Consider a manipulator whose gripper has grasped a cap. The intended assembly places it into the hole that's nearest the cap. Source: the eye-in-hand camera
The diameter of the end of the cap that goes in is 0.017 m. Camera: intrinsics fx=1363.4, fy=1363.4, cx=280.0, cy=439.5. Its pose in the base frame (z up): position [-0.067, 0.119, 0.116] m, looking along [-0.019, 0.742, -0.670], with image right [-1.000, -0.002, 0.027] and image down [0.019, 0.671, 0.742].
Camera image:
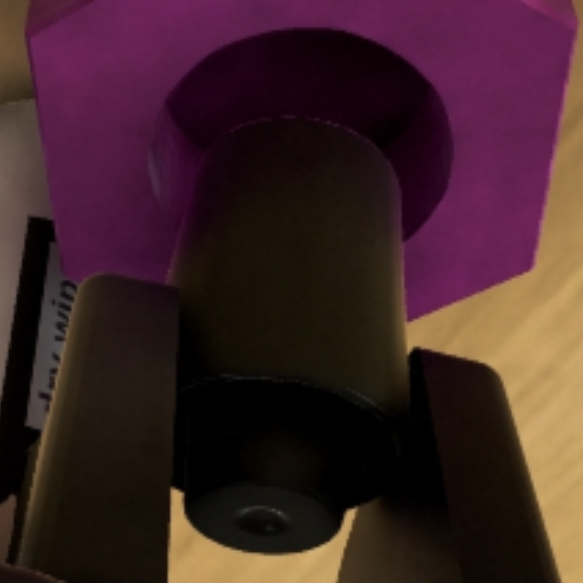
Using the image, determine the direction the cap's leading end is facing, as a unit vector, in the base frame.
[-0.11, -0.19, -0.98]
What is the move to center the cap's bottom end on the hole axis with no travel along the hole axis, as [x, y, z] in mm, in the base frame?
[-0.4, 0.2, 0.0]
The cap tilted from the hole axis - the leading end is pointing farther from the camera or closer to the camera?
closer
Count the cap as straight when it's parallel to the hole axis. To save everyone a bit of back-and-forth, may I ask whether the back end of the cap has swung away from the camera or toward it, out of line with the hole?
Away
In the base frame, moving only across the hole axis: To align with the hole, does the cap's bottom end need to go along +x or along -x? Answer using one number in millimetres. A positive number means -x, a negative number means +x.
0.4
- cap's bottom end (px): (297, 188)
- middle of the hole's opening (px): (301, 163)
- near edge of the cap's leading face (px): (290, 113)
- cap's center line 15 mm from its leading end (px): (279, 356)
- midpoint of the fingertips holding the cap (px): (254, 445)
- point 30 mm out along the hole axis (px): (319, 464)
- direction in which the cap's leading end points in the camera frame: [0.09, -0.85, 0.52]
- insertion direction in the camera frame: [-0.03, -0.74, 0.67]
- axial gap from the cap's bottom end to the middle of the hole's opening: 3.2 mm
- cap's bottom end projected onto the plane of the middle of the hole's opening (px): (295, 162)
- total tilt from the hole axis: 13°
